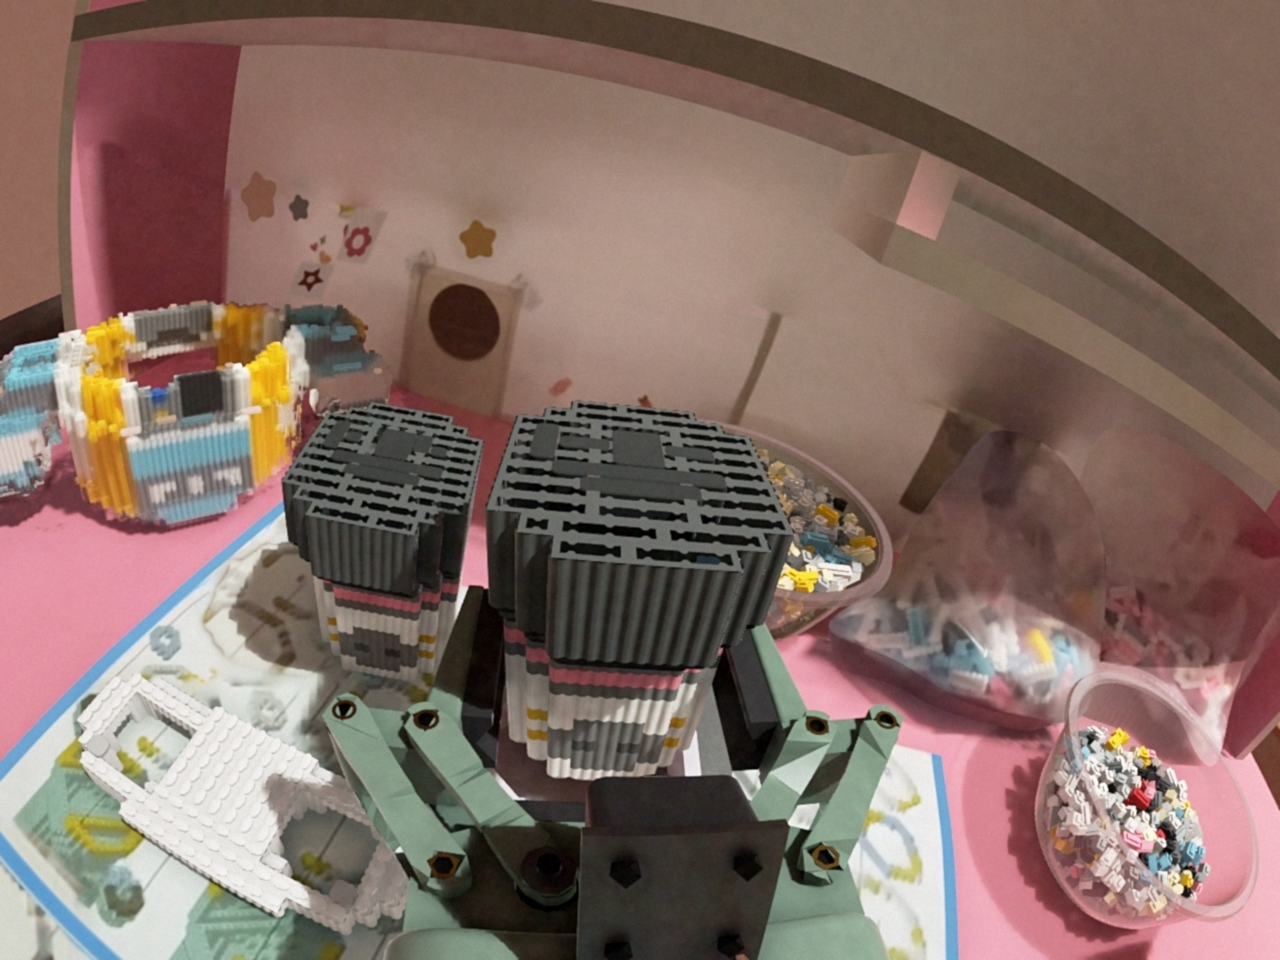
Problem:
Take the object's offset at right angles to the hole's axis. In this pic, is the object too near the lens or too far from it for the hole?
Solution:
Too far
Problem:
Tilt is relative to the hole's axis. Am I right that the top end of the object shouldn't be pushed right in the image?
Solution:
No
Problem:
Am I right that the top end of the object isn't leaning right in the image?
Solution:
Yes
